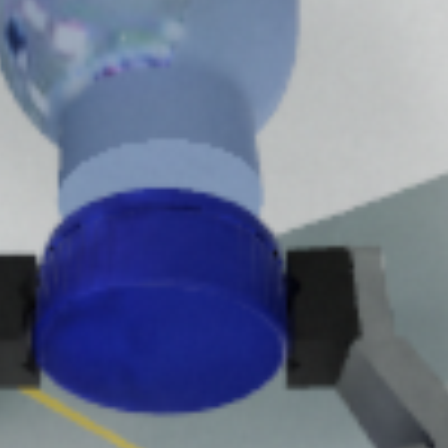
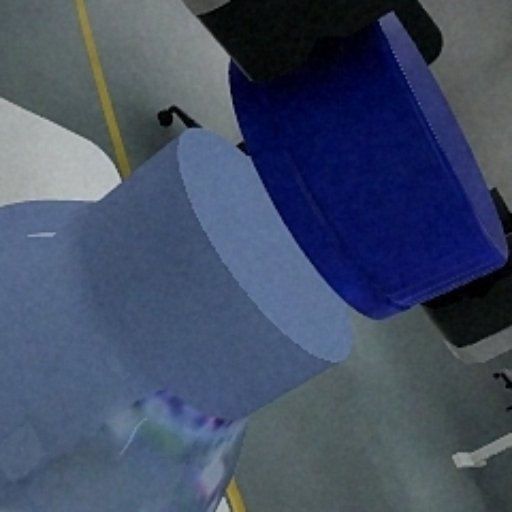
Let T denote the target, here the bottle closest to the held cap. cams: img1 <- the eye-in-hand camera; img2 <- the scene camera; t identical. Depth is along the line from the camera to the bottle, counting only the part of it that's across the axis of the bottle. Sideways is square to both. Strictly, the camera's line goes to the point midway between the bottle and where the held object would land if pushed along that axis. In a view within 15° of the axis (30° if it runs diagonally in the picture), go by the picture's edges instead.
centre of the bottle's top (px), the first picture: (161, 206)
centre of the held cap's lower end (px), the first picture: (162, 269)
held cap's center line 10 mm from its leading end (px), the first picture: (161, 318)
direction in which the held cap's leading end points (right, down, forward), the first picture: [0.08, -0.66, 0.74]
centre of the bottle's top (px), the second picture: (273, 239)
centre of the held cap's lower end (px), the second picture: (320, 177)
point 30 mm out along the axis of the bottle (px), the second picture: (477, 105)
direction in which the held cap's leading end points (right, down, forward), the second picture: [-0.85, 0.34, 0.41]
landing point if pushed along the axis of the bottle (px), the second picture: (271, 211)
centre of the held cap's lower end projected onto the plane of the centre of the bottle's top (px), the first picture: (159, 229)
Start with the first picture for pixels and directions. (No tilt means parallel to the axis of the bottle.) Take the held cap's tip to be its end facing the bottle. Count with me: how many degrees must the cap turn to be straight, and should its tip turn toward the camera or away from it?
7 degrees, toward the camera.
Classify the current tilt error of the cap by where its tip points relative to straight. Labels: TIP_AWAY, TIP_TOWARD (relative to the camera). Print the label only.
TIP_AWAY
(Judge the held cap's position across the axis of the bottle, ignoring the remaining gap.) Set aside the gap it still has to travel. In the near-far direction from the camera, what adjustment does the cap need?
Move it nearer the camera.
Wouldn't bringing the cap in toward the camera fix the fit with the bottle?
Yes
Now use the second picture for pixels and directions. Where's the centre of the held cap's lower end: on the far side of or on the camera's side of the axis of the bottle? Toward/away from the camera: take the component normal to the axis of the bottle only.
far side
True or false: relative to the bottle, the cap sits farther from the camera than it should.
True
